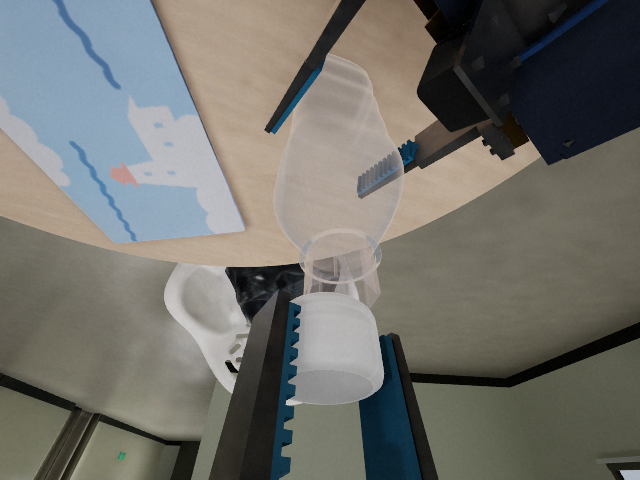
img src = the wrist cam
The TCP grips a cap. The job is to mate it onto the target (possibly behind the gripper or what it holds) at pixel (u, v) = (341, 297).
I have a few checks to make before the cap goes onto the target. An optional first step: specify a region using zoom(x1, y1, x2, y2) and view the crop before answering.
zoom(230, 260, 410, 440)
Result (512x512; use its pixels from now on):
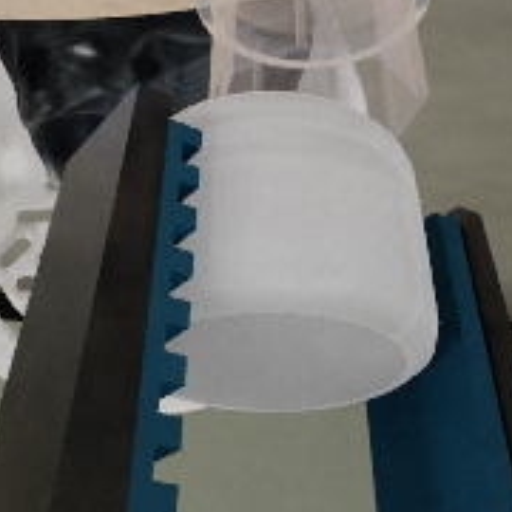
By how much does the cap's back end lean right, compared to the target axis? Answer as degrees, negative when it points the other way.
0
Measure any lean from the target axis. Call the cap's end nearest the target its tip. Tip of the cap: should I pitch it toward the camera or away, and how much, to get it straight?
Toward, 4°
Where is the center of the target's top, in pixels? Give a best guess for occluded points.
x=316, y=106
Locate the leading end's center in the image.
x=270, y=164
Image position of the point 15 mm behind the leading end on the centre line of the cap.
x=270, y=294
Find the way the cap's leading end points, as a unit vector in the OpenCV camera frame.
[0.01, -0.67, 0.74]
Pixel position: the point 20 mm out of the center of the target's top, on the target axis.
x=326, y=272
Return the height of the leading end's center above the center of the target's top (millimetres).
7
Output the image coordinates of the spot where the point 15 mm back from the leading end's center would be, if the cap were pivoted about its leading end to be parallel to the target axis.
x=271, y=299
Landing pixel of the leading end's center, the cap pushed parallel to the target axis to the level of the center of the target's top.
x=269, y=109
